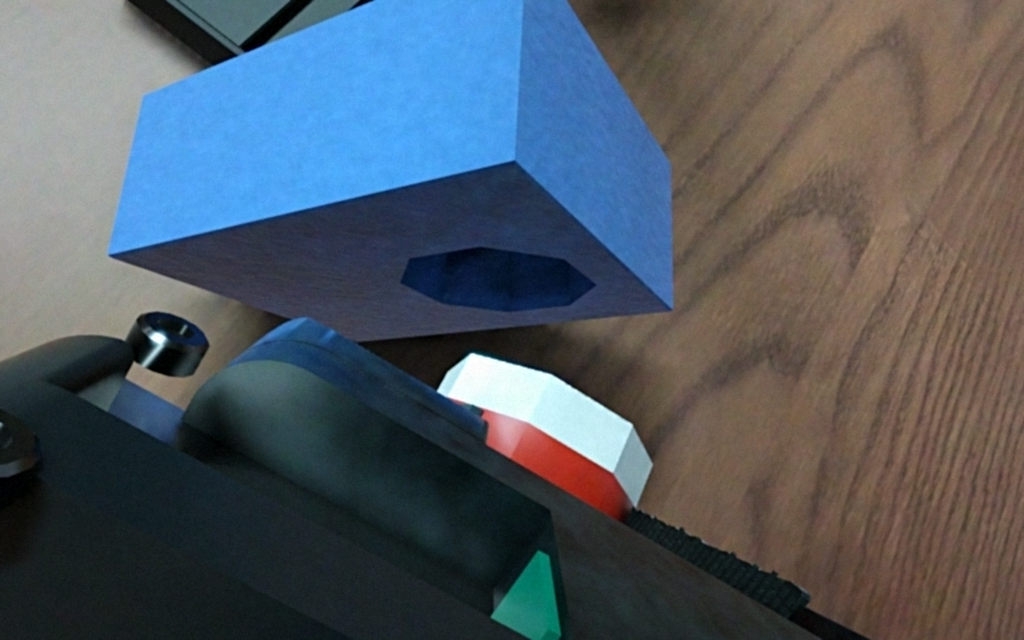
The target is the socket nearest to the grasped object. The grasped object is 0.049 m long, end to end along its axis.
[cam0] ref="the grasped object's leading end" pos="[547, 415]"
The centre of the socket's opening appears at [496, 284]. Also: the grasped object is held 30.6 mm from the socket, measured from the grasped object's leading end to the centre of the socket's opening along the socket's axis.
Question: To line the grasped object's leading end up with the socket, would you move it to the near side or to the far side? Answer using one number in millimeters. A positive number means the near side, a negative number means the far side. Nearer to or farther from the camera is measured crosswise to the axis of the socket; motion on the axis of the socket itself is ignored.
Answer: -12.9

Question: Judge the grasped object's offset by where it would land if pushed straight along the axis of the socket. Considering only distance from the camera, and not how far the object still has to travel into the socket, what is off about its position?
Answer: It is too close to the camera

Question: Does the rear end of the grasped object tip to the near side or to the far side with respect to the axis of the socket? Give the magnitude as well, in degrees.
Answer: near side, 10 deg

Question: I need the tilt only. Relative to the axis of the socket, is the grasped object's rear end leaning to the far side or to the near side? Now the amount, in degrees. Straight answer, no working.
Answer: near side, 10 deg

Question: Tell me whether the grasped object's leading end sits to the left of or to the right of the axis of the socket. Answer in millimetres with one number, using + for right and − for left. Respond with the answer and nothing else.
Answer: 11.9

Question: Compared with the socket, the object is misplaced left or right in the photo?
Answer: Right

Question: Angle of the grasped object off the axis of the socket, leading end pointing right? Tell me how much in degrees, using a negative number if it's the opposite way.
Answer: 23
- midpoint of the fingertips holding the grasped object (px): [500, 481]
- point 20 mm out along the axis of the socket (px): [491, 371]
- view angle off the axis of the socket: 71 deg
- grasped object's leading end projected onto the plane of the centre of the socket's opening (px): [552, 266]
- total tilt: 25 deg
